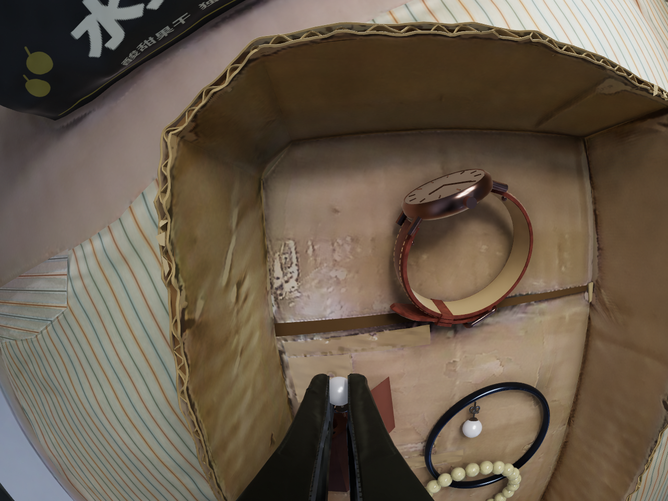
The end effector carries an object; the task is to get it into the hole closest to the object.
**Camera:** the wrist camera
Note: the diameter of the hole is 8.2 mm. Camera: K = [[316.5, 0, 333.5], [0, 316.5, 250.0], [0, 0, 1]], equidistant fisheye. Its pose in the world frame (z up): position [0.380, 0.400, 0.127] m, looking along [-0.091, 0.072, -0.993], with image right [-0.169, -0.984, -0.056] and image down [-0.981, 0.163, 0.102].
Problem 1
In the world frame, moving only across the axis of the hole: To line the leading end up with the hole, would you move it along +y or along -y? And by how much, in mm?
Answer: +y, 7.0 mm
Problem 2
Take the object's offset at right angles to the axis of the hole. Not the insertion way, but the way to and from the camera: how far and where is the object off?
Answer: 2.3 mm too close to the camera
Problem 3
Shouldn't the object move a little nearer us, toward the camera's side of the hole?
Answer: No
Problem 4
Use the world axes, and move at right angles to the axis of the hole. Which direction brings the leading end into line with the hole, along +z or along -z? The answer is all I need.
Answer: -z
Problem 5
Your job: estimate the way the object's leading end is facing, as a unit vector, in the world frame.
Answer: [-0.96, 0.03, -0.28]
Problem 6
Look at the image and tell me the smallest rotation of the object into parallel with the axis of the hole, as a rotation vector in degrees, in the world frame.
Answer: [0, 16, 2]
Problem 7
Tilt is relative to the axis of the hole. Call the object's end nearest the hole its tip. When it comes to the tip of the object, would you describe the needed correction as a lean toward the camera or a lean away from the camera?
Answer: Toward
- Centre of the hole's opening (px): [326, 424]
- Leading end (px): [344, 416]
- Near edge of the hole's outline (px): [327, 431]
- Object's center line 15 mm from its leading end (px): [338, 388]
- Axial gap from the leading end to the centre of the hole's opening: 3.5 mm
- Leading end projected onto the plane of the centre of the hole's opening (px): [346, 424]
